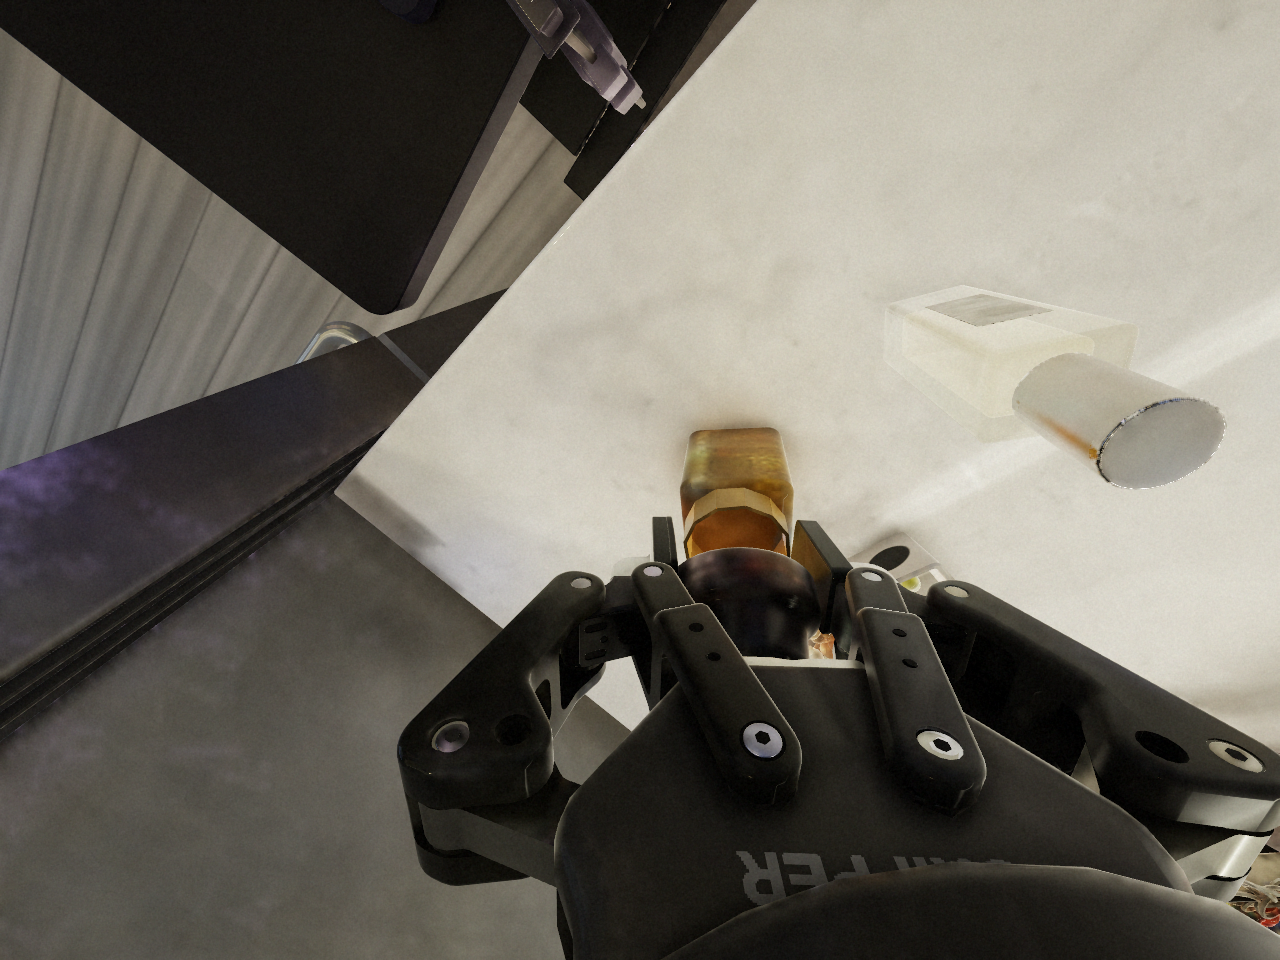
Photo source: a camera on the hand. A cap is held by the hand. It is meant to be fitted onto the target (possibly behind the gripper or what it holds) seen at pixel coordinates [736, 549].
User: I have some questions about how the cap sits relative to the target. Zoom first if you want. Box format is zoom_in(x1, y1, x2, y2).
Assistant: zoom_in(580, 500, 880, 800)
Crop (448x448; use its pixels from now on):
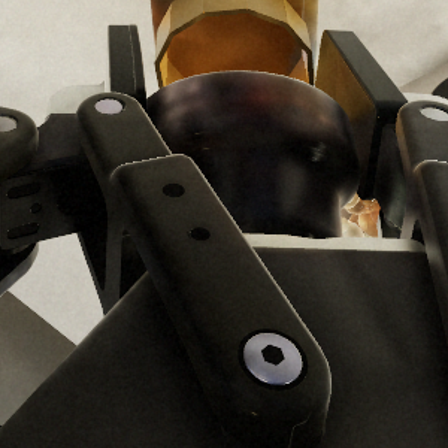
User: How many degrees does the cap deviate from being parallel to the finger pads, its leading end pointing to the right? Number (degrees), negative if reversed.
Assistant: 4
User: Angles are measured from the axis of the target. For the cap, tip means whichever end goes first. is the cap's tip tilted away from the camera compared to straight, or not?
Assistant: no
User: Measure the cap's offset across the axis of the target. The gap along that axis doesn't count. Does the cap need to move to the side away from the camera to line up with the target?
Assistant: Yes
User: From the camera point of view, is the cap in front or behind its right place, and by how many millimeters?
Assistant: In front, 3.0 mm
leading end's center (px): (237, 126)
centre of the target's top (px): (233, 74)
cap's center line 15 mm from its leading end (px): (241, 190)
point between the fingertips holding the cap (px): (222, 60)
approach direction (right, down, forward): [0.14, -0.49, 0.86]
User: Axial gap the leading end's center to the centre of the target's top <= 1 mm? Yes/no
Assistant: no
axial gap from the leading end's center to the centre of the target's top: 22.0 mm
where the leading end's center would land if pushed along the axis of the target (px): (233, 64)
